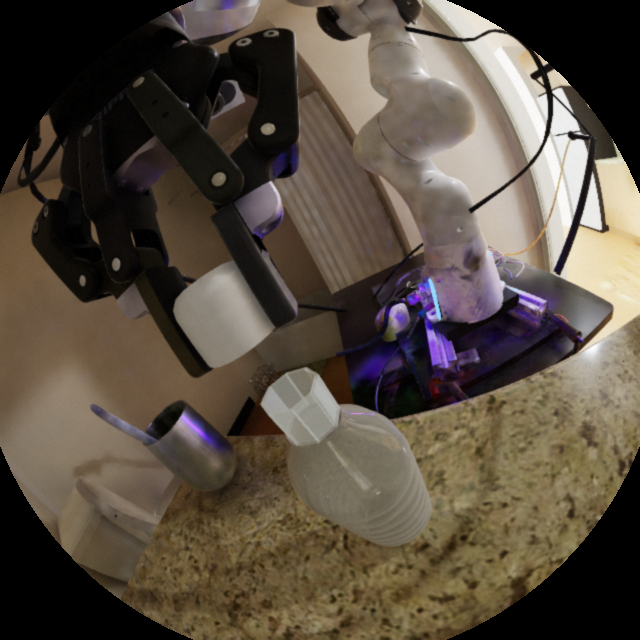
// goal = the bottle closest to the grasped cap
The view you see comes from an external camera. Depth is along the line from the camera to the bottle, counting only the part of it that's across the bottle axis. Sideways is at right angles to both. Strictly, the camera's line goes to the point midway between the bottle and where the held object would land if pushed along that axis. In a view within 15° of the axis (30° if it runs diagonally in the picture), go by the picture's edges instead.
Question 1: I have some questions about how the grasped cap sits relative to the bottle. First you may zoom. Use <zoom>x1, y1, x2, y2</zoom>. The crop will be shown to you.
<zoom>170, 210, 400, 440</zoom>
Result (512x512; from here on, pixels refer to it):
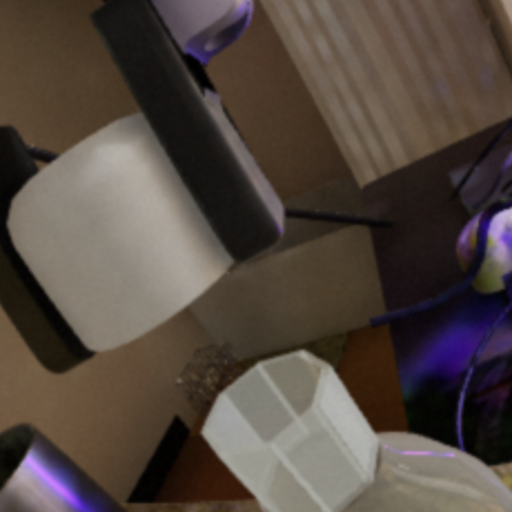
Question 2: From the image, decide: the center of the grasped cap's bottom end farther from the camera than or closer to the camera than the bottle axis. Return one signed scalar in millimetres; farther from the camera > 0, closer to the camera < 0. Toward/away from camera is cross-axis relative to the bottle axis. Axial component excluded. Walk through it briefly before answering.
Lower end at (164, 287), bottle at (263, 400)
Gap along the axis ≈ 22.4 mm
Pushed straight on, it lands at (244, 397)
Its miss has a component of 13.3 px farther from the camera
Scale that way ≈ 3.19 px/mm
Offset = 13.3 / 3.19 = 4.2 mm
So: 4.2
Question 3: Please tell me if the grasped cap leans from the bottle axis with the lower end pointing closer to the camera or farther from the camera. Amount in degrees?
1 deg closer
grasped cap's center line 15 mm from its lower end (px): (105, 201)
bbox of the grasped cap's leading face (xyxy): [86, 231, 247, 352]
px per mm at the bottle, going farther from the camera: 3.3
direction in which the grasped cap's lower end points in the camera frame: [0.47, 0.81, 0.34]
